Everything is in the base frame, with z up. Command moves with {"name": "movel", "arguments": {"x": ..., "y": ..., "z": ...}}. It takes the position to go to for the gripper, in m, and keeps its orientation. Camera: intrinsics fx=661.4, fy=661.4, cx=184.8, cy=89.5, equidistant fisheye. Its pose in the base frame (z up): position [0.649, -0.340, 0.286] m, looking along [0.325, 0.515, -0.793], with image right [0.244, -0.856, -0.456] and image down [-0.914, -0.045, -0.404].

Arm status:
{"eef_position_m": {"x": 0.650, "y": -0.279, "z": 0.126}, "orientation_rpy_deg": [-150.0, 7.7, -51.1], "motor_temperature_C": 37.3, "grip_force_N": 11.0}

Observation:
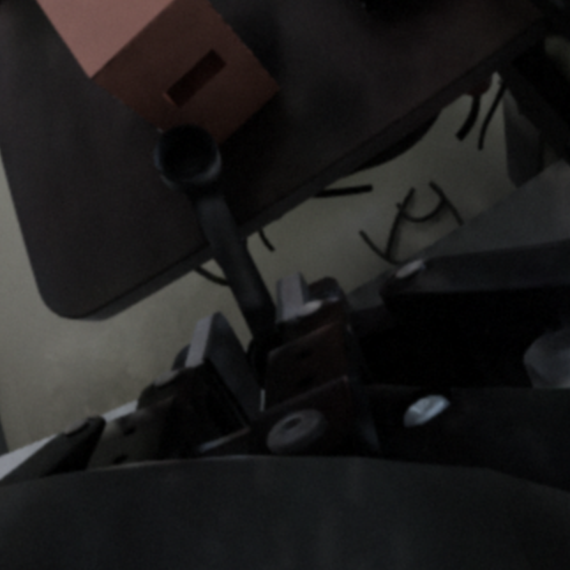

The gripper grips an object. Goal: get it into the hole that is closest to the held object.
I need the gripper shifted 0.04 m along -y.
{"name": "movel", "arguments": {"x": 0.650, "y": -0.319, "z": 0.126}}
